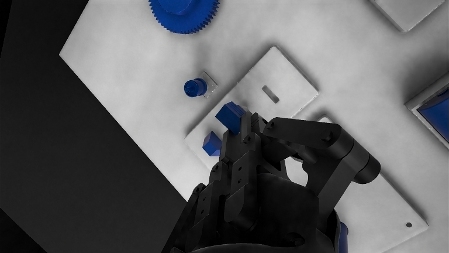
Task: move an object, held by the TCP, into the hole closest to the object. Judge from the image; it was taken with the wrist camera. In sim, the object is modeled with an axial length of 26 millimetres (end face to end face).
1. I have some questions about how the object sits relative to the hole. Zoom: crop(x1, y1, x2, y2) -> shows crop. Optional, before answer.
crop(180, 60, 280, 160)
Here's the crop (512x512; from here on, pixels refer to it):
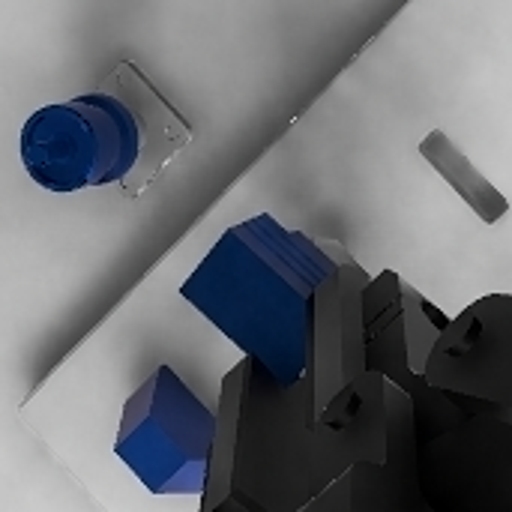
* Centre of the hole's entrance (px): [338, 286]
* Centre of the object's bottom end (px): [312, 275]
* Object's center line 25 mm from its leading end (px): [258, 308]
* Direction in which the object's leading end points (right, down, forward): [0.36, -0.22, 0.91]
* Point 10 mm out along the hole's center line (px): [320, 299]
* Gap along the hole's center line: 8.3 mm
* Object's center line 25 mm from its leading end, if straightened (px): [258, 310]
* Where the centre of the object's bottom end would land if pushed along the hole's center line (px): [328, 265]
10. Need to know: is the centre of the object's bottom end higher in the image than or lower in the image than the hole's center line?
Higher
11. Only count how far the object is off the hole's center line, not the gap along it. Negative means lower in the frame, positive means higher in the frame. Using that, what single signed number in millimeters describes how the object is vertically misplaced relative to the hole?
+3.2 mm
